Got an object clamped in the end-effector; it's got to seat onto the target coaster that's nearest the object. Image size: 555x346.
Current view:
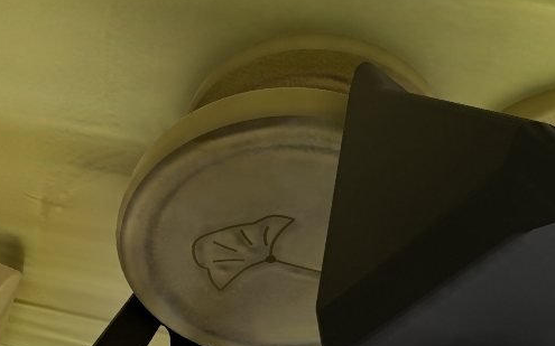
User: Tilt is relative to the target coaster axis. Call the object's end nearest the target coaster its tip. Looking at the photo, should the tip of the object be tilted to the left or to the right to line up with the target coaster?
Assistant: To the right.
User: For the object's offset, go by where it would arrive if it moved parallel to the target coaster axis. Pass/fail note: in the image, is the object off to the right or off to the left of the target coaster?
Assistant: Off to the left
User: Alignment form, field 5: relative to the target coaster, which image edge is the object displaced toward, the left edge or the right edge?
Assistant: Left edge
